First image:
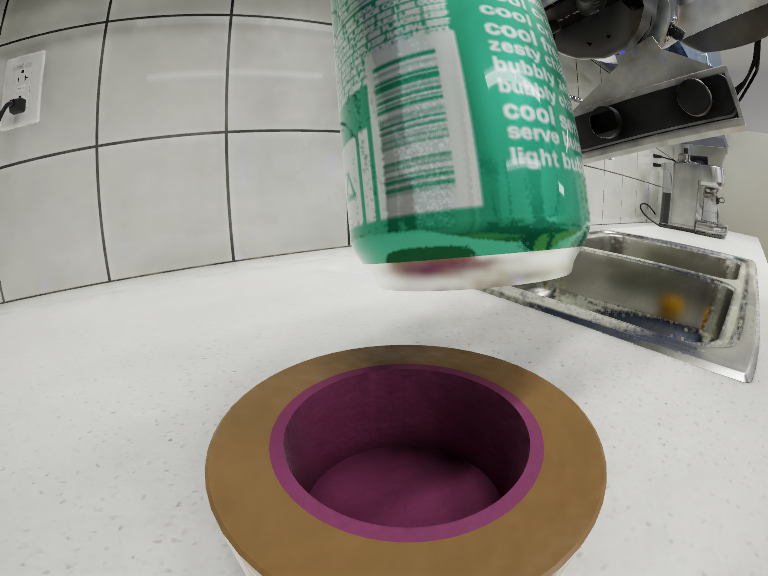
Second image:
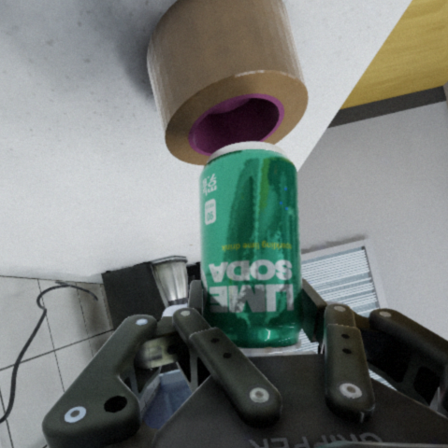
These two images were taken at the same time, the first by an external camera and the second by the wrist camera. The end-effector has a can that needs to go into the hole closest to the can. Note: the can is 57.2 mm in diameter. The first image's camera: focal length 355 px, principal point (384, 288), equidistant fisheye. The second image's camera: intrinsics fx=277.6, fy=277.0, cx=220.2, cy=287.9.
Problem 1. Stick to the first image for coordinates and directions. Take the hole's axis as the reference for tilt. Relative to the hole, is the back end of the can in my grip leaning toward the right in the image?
No
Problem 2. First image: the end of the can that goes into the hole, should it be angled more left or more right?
left
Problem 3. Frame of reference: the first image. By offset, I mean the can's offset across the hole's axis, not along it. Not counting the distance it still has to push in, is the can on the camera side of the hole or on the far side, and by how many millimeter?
On the far side, 16.7 mm.
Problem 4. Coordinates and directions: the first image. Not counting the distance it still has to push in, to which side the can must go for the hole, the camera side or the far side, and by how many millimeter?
To the camera side, 16.7 mm.
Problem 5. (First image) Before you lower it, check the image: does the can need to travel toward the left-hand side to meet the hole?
Yes
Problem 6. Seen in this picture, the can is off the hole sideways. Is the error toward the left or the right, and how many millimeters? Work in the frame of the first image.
Toward the right, 14.1 mm
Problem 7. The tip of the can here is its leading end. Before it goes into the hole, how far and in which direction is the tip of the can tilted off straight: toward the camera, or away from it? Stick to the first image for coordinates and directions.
10° toward the camera
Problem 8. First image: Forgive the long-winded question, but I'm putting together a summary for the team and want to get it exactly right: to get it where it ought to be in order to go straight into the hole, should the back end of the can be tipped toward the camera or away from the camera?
Toward
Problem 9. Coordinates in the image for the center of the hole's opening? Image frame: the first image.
(407, 428)
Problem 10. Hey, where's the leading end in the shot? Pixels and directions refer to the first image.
(474, 277)
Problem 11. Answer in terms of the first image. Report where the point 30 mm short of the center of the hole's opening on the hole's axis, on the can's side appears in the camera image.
(409, 309)
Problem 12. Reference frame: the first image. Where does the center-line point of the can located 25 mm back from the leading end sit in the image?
(464, 175)
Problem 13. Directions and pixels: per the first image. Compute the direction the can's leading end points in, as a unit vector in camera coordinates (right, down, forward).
[0.10, 0.99, 0.10]
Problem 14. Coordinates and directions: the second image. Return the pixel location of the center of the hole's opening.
(235, 130)
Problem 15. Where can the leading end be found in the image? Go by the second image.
(246, 163)
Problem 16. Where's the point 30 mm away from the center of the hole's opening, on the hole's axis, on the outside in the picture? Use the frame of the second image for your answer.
(246, 173)
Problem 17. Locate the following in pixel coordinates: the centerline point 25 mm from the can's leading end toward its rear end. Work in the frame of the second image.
(247, 205)
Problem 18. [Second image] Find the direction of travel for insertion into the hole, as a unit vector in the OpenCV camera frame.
[-0.24, -0.97, 0.01]
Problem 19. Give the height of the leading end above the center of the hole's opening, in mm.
32.8
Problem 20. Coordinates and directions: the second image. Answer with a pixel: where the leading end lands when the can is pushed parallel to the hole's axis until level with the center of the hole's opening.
(233, 109)
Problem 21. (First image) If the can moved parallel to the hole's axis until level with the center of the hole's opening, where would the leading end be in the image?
(465, 393)
